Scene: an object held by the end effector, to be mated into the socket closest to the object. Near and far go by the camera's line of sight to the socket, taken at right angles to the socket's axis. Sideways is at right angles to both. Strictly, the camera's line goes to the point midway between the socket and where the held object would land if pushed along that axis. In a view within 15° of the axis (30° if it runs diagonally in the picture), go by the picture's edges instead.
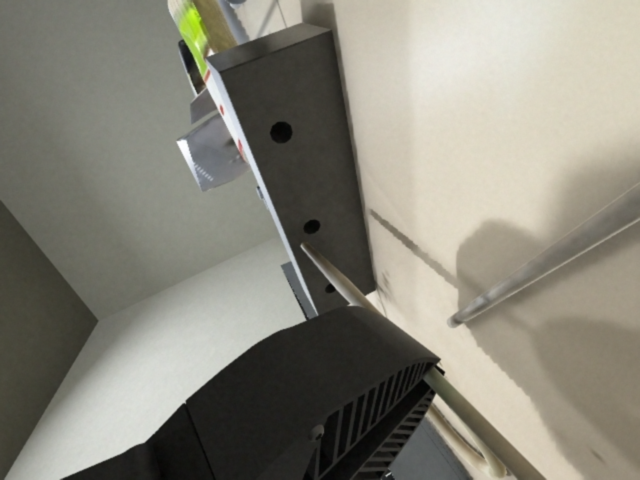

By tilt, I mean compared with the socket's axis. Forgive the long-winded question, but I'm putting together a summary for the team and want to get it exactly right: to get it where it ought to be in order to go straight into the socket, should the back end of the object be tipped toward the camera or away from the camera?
Away
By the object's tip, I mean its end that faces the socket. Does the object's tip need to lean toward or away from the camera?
It needs to lean toward the camera.
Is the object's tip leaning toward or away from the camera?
It's leaning away from the camera.
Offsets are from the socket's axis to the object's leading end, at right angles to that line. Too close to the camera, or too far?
Too far.
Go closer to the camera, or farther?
Closer.
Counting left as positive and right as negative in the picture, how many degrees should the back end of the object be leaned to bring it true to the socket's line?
7°
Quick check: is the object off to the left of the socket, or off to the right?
It's off to the left.
